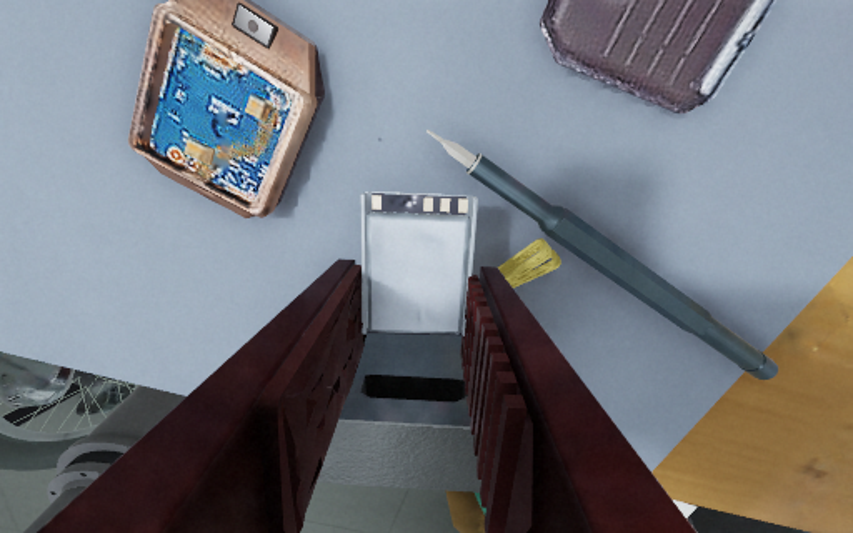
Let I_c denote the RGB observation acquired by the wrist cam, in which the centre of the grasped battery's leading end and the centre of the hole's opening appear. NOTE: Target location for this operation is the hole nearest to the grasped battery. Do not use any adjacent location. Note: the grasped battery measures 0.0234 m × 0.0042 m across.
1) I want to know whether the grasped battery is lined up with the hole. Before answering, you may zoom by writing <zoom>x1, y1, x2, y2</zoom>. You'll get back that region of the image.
<zoom>270, 160, 610, 500</zoom>
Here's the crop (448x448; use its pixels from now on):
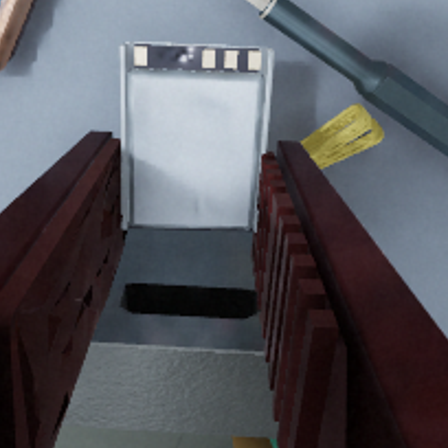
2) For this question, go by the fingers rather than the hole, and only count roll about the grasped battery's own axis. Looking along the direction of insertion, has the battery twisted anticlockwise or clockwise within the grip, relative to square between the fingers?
anticlockwise
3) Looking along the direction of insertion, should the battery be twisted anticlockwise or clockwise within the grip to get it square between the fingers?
clockwise
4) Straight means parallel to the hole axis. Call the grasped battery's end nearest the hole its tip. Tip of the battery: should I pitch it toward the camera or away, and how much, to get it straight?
Away, 8.6°
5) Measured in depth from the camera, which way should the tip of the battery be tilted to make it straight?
Away from the camera
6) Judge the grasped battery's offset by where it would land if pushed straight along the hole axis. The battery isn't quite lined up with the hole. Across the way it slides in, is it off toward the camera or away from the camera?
toward
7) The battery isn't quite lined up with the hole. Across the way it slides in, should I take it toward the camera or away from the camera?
away
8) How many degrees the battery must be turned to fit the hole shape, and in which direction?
3.2° clockwise
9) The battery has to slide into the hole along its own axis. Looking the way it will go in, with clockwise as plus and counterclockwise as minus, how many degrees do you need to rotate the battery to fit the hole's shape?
+3.2°
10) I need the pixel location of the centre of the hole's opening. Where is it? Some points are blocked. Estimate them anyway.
[189, 300]
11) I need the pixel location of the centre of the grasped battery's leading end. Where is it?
[191, 229]
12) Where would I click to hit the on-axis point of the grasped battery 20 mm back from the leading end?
[195, 115]
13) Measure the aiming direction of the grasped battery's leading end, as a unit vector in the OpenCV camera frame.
[-0.04, 0.96, 0.28]
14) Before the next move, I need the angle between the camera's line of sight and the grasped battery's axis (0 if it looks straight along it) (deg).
62.5
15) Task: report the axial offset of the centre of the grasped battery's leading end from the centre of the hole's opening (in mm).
21.0
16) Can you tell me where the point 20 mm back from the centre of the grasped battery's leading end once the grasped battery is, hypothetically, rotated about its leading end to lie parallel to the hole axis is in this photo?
[194, 121]
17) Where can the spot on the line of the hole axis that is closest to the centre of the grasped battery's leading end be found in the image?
[192, 213]
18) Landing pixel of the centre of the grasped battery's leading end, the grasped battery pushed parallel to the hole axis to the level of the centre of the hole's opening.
[188, 319]
